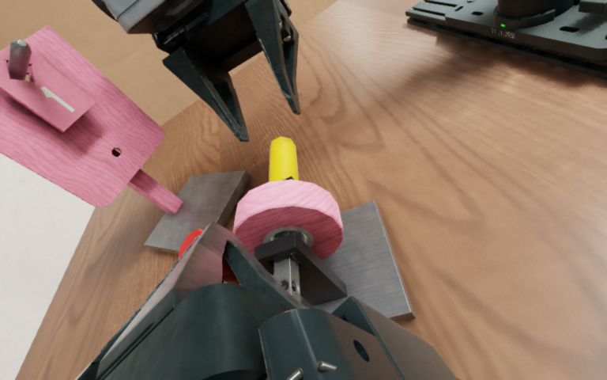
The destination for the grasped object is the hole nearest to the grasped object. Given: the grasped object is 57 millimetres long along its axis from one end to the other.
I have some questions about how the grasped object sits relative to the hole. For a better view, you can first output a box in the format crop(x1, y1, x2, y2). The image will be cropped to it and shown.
crop(230, 220, 330, 320)
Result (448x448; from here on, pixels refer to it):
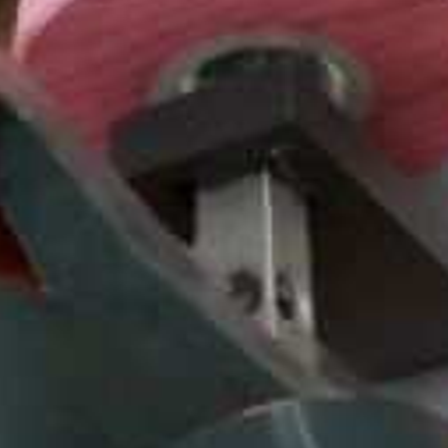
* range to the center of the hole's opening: 15.9 cm
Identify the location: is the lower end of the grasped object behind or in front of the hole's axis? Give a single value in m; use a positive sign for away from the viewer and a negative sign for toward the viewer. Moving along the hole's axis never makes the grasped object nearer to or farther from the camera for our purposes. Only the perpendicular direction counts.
-0.001
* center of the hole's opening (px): (232, 296)
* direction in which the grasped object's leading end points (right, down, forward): [0.60, 0.50, 0.63]
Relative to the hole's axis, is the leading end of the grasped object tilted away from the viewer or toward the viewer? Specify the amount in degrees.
Unclear from this view: probably between 25° toward and 4° away. A closer look or another angle would help.
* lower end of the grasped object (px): (225, 290)
